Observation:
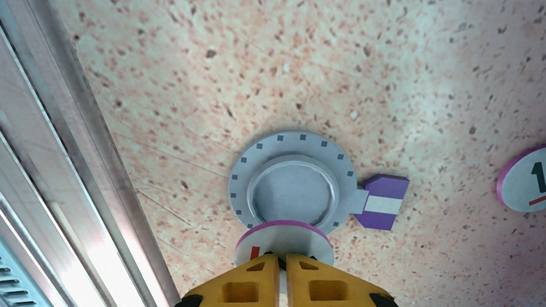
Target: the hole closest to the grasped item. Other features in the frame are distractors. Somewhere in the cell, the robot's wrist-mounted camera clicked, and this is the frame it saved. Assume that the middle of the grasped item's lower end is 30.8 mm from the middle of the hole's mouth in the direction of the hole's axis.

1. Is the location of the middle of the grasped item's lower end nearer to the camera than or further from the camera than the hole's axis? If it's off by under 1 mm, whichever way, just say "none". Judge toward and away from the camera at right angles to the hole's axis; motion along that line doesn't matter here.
further

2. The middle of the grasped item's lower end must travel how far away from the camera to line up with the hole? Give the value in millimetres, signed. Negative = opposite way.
-6.0

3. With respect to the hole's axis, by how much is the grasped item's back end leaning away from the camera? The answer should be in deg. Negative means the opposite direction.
6.0
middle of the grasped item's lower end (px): [283, 256]
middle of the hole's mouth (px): [293, 201]
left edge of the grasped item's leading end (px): [235, 259]
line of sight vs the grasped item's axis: 51.2 degrees
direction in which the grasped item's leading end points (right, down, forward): [0.00, -0.45, 0.89]
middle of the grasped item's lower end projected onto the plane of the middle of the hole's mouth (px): [281, 211]
